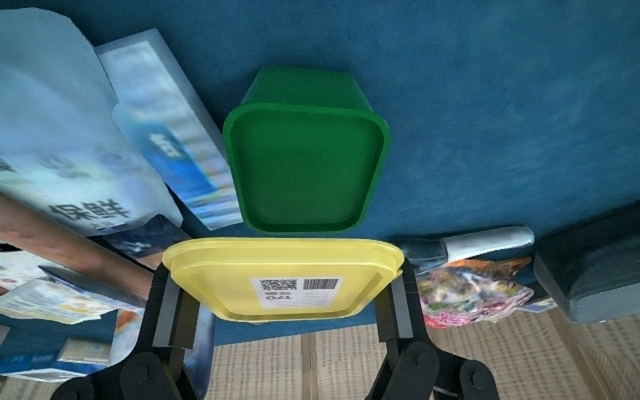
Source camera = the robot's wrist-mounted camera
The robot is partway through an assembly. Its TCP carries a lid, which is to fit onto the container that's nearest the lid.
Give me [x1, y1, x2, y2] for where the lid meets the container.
[160, 40, 510, 390]
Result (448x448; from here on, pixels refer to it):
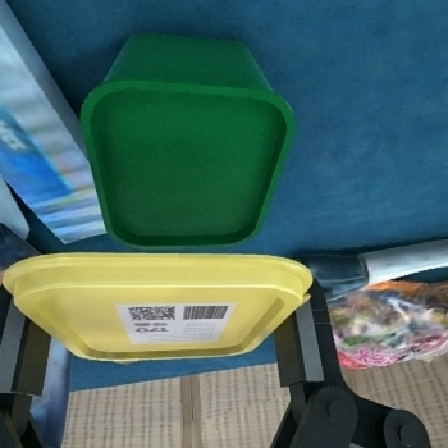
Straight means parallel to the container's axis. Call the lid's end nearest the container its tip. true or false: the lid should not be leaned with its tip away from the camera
false
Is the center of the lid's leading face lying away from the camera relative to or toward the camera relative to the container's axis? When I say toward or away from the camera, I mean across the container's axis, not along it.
away
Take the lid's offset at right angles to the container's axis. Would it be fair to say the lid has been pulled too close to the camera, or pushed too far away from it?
pushed
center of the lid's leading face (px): [167, 315]
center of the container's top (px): [187, 186]
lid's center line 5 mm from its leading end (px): [167, 330]
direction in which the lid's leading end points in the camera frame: [-0.04, -0.85, 0.52]
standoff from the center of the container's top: 51.6 mm
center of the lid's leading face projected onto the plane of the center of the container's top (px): [170, 194]
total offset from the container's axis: 8.7 mm
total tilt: 7.6°
